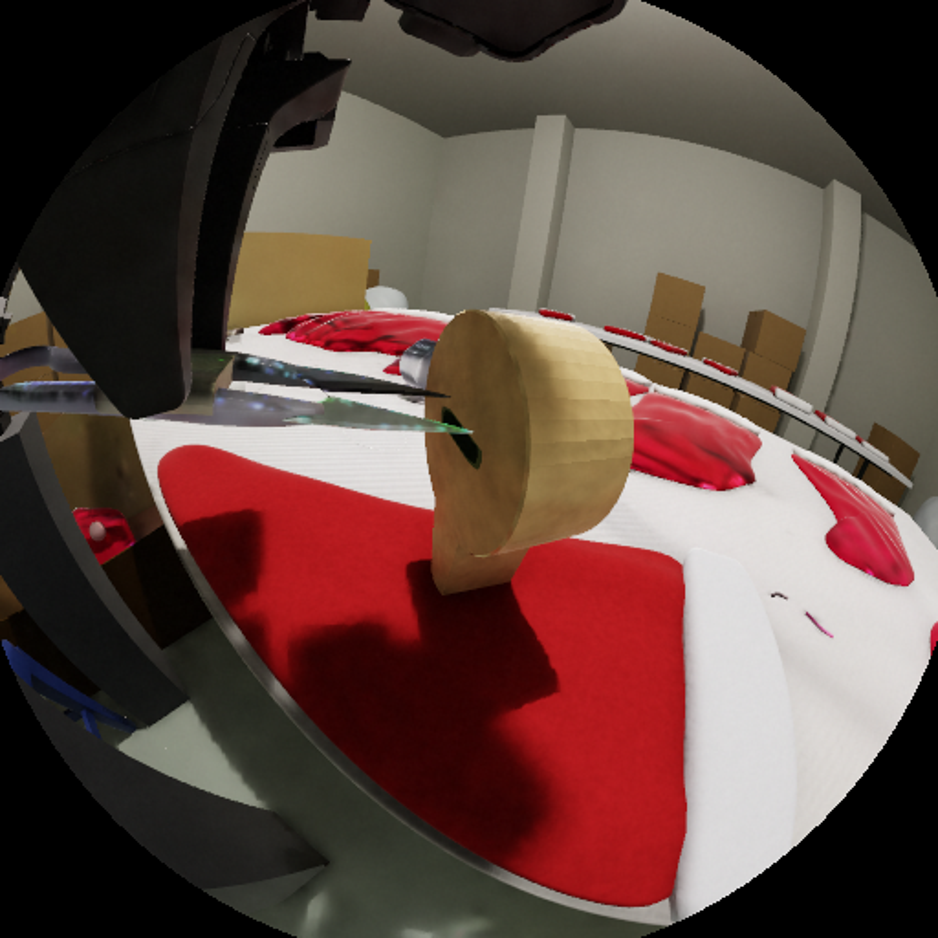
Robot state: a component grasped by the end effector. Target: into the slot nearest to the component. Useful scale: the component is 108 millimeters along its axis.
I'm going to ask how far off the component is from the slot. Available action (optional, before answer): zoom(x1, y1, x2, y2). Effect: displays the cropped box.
zoom(100, 150, 600, 650)
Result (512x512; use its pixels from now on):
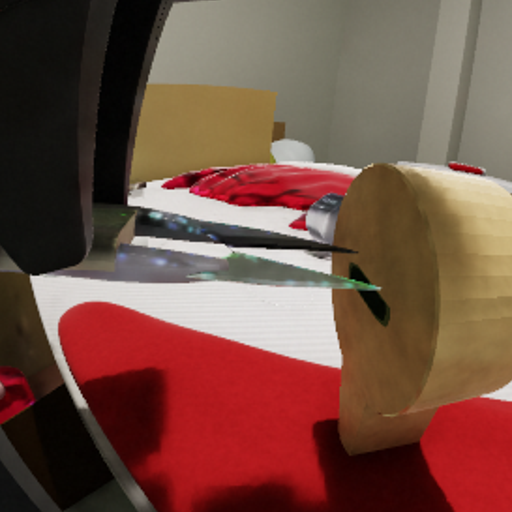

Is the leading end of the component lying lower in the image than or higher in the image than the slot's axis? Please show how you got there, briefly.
Leading end at [374, 270], slot at [366, 290]
Gap along the axis ≈ 0.9 mm
Pushed straight in, it lands at [377, 270]
Its miss has a component of 19.7 px up in the image
Scale that way ≈ 4.62 px/mm
Offset = 19.7 / 4.62 = 4.3 mm
=> Higher

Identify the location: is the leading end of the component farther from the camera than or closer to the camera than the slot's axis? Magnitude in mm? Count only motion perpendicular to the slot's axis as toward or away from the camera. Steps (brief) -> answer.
Leading end at [374, 270], slot at [366, 290]
Gap along the axis ≈ 0.9 mm
Pushed straight in, it lands at [377, 270]
Its miss has a component of 12.4 px closer to the camera
Scale that way ≈ 1.82 px/mm
Offset = 12.4 / 1.82 = 6.8 mm
=> Closer, 6.8 mm

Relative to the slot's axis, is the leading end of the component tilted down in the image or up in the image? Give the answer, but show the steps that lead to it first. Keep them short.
Leading end at [374, 270]
50 mm back along its center line: [115, 237]
If it were straight, that would be at [121, 287]
The difference has a component of 46.3 px up in the image
At about 5.74 px/mm, that's 46.3 / 5.74 = 8.1 mm
Its back end leans asin(8.1 / 50) = 9° that way, so its leading end points down in the image
=> Down

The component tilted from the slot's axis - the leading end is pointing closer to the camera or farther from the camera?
Farther

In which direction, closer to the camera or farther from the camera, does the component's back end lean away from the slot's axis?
Closer

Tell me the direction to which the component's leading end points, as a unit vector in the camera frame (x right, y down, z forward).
[0.84, 0.06, 0.53]
